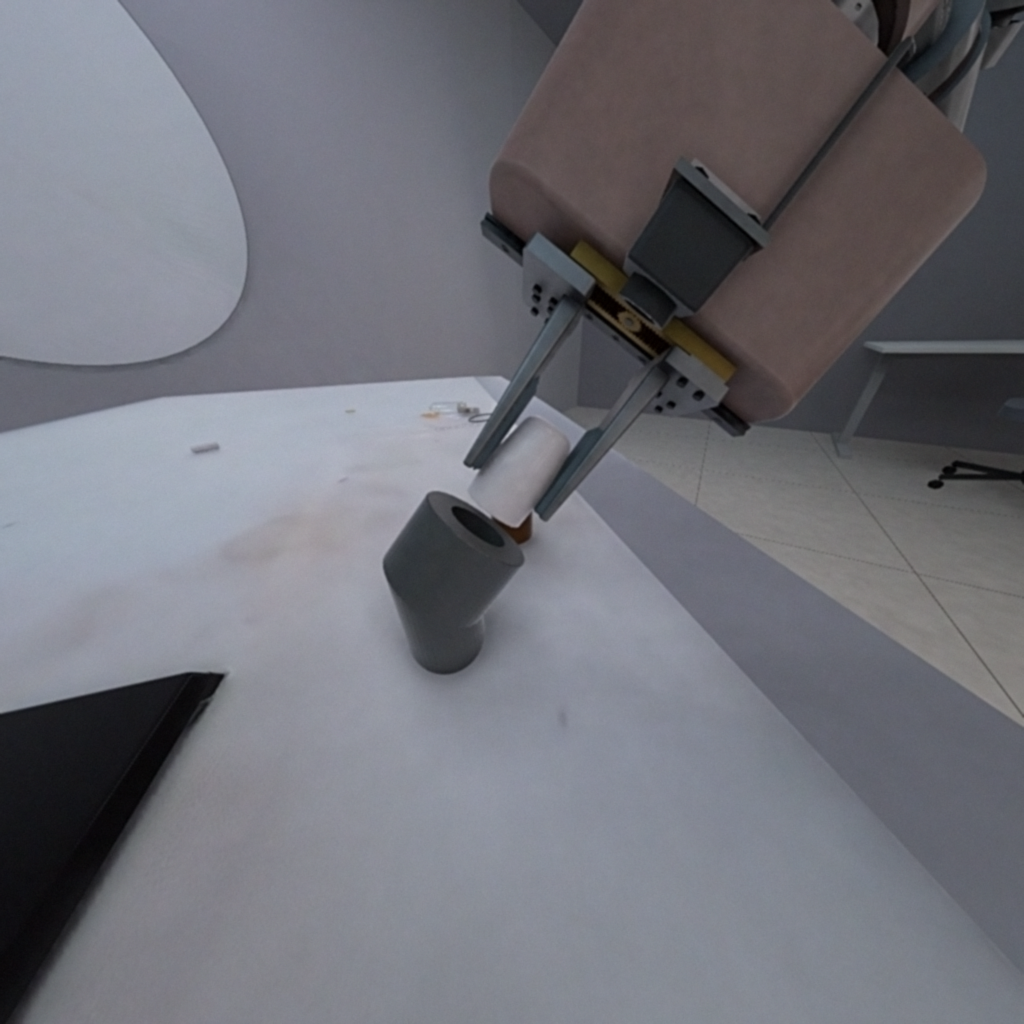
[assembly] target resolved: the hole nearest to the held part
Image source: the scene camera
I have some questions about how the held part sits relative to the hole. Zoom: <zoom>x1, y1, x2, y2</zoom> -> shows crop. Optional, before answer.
<zoom>410, 420, 600, 610</zoom>
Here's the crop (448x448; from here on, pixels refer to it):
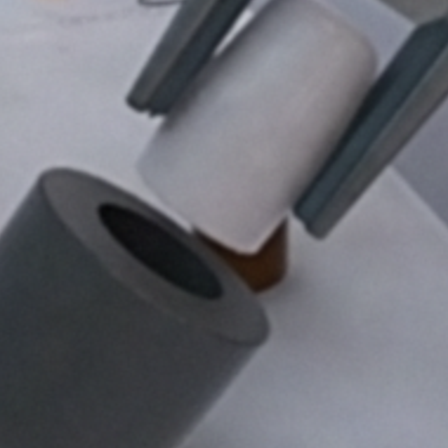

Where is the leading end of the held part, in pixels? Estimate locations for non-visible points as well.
(195, 205)

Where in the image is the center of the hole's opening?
(162, 250)

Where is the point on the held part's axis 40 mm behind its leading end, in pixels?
(324, 37)

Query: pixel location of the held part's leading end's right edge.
(255, 250)

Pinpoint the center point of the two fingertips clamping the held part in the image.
(228, 163)

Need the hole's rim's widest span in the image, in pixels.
154 px

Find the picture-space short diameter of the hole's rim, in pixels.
42 px

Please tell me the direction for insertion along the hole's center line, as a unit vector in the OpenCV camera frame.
[-0.60, 0.78, 0.17]

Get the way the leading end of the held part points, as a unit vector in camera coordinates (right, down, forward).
[-0.61, 0.77, 0.20]

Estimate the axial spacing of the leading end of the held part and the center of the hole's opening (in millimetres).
12.0 mm

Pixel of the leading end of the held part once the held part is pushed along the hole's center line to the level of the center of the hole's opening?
(160, 252)

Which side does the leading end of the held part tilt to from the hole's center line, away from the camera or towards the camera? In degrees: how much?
Away, 2°

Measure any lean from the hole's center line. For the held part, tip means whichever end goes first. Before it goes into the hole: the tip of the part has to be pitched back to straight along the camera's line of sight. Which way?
Toward the lens

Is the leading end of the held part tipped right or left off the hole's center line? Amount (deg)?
Left, 1°
